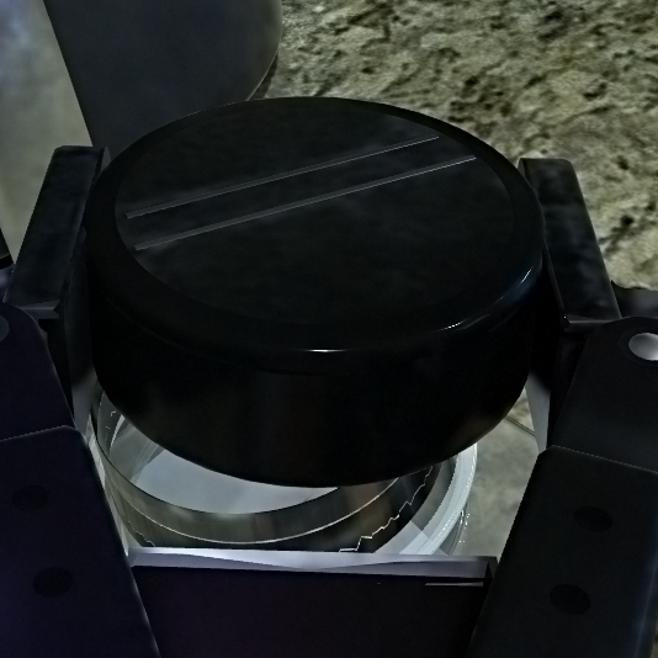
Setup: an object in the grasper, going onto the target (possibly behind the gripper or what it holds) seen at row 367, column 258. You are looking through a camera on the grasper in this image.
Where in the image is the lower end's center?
(310, 331)
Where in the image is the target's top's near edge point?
(289, 518)
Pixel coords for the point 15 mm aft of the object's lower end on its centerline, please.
(313, 232)
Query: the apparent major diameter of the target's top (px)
370 px
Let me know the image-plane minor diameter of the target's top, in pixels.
274 px
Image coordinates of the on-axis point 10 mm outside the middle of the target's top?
(244, 315)
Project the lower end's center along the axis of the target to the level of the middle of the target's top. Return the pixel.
(322, 385)
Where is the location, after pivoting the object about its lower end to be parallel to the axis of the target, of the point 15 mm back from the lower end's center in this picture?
(292, 244)
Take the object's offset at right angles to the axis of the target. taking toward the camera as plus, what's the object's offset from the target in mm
+5.6 mm
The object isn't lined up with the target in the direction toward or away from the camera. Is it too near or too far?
Too near
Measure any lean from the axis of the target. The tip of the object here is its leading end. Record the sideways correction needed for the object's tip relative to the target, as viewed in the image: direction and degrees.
Right, 11°
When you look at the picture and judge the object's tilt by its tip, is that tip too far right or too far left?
The tip is too far left.
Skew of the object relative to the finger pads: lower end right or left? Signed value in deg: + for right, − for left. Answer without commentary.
0
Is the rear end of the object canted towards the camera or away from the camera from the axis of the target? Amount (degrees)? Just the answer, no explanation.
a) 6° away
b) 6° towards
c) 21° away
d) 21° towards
a
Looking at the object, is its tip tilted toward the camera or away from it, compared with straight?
toward
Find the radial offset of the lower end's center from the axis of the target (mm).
9.5 mm
